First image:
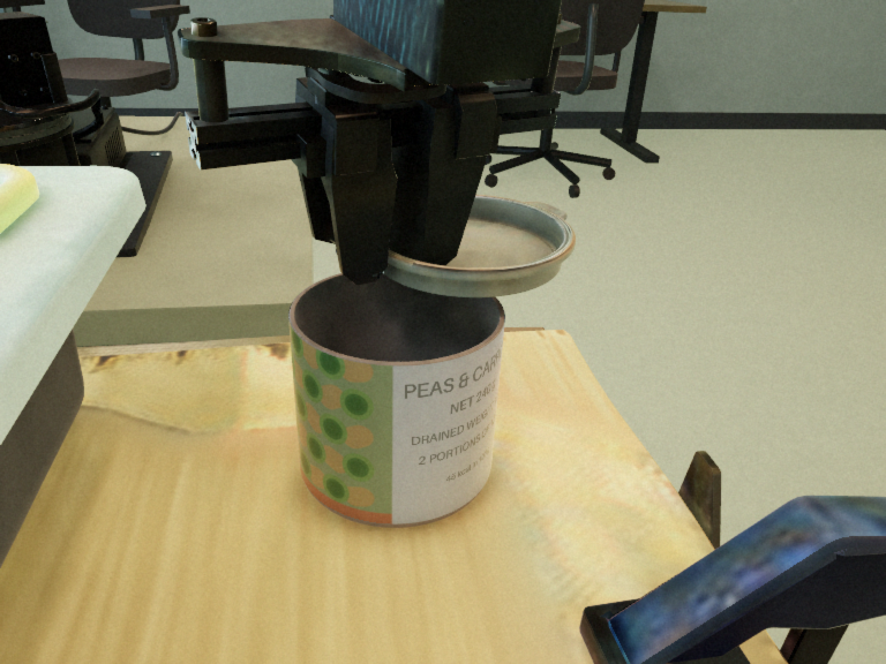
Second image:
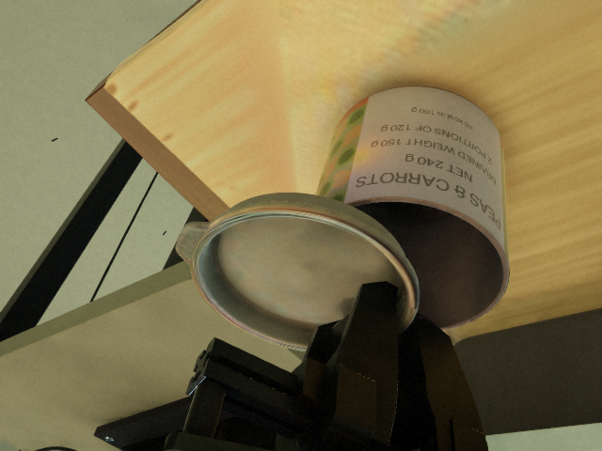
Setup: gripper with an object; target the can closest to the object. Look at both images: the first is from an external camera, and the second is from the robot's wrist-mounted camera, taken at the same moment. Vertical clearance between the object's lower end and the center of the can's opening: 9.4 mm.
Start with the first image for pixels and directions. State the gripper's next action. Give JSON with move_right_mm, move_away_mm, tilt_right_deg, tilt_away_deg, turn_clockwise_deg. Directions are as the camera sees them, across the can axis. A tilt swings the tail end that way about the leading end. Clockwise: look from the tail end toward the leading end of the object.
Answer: {"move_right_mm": -20.3, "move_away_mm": -19.5, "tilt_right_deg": 1, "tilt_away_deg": 1, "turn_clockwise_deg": 0}
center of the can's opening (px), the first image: (397, 308)
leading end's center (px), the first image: (467, 255)
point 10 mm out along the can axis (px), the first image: (398, 277)
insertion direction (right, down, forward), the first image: [-0.04, 0.88, 0.48]
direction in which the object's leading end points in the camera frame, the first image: [-0.03, 0.87, 0.50]
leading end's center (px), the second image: (307, 265)
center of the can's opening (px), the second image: (399, 273)
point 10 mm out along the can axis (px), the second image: (396, 299)
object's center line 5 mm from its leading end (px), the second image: (303, 279)
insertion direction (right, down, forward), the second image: [0.21, -0.71, 0.67]
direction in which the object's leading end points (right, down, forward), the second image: [0.19, -0.71, 0.67]
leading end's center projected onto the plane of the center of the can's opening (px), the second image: (313, 242)
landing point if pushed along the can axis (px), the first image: (465, 283)
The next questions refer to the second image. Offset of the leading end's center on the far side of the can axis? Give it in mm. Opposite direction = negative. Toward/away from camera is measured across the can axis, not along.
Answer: -7
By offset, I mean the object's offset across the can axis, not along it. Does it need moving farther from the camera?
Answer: Yes.
